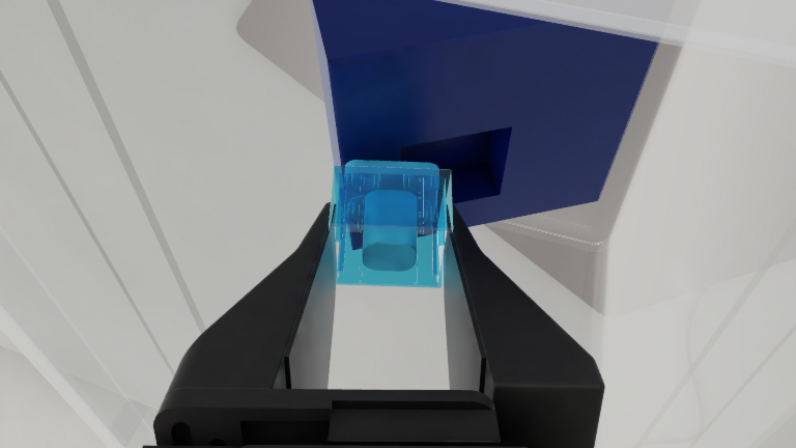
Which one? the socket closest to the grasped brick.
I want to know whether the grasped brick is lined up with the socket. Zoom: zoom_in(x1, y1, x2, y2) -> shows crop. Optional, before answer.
zoom_in(170, 0, 580, 410)
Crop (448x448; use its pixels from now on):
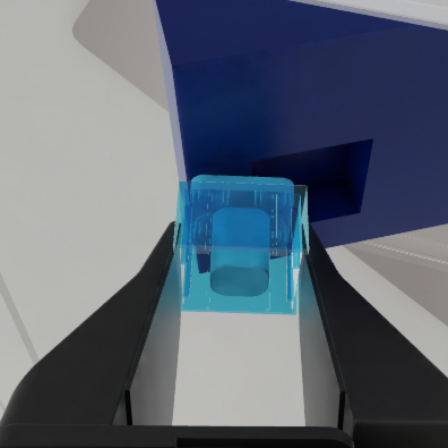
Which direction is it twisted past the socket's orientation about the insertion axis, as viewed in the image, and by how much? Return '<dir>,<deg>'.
clockwise,3.3
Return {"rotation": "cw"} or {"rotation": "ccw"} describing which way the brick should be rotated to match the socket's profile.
{"rotation": "ccw"}
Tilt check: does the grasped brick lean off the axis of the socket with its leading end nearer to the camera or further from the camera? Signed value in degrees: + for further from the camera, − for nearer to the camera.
+3.1
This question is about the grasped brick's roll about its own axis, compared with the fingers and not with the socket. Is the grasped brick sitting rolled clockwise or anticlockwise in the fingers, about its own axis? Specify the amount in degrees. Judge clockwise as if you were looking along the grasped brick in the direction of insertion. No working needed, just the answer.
Clockwise, 2.3°
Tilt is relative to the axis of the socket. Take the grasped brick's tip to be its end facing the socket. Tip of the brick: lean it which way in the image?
Left
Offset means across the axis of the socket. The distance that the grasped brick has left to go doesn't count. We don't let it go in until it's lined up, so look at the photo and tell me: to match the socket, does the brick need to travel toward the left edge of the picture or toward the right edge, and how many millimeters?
Toward the right edge, 19.4 mm
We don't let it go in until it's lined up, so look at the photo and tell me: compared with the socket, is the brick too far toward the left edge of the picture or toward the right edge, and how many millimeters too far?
Toward the left edge, 19.4 mm
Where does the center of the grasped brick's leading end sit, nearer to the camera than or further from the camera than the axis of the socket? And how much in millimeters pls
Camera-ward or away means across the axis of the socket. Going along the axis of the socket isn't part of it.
Nearer, 10.0 mm
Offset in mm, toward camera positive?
10.0 mm
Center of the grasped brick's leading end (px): [241, 206]
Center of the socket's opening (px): [309, 188]
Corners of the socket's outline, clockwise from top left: [251, 161], [373, 138], [360, 212], [252, 234]
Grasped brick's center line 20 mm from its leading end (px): [239, 269]
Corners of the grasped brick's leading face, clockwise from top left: [190, 172], [294, 176], [286, 236], [192, 232]
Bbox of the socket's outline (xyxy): [251, 138, 373, 234]
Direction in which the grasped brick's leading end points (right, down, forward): [0.01, -0.83, 0.56]
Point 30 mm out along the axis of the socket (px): [340, 277]
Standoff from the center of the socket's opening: 5.8 mm
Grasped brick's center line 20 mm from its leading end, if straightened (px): [258, 267]
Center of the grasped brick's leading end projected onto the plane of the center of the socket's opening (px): [236, 189]
